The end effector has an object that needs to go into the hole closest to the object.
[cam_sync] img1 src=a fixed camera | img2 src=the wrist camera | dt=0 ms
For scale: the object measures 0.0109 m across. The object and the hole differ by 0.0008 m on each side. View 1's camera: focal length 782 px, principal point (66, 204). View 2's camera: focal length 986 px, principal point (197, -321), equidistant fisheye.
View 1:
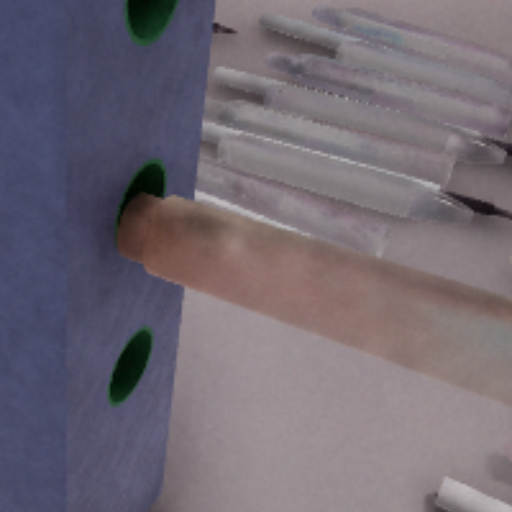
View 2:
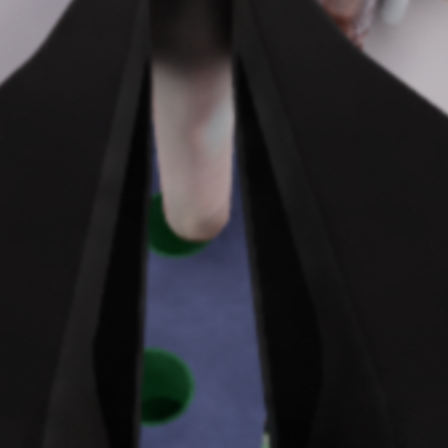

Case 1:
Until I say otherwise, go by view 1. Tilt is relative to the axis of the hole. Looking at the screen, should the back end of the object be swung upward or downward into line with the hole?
downward

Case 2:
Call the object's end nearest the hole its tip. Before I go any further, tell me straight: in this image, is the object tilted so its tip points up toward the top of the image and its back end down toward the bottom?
No

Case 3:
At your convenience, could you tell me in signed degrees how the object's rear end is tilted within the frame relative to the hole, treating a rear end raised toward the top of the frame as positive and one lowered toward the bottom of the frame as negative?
+3°

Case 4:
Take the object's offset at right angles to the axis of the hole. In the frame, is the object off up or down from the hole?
down

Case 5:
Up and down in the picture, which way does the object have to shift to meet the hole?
Up

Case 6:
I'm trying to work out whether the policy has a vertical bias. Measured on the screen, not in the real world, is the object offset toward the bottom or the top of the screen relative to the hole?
Bottom

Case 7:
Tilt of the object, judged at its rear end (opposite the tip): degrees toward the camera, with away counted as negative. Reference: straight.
3°

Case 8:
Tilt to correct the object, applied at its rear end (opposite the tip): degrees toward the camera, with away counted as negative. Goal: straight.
-3°

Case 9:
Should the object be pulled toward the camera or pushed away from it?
pushed
